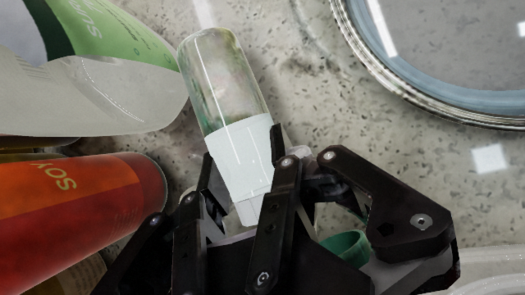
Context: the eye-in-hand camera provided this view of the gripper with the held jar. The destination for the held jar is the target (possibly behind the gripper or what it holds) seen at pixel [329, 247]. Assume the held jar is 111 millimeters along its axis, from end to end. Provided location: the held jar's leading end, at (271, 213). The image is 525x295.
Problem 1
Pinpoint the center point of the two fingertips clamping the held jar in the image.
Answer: (248, 149)
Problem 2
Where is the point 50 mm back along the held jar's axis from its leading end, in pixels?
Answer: (240, 135)
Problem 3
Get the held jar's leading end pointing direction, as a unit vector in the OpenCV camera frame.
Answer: [0.37, 0.93, -0.03]
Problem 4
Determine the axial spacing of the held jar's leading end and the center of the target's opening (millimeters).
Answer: 31.9 mm
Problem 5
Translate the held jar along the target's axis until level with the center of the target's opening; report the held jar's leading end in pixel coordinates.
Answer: (296, 263)
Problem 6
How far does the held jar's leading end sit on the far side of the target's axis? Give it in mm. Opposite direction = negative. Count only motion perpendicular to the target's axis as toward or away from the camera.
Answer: 3.6
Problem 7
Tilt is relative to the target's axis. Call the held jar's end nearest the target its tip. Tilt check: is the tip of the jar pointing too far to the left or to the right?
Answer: left
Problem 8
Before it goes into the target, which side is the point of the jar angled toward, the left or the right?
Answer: It's angled toward the left.
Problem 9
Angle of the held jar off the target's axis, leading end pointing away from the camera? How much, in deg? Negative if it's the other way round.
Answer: 3
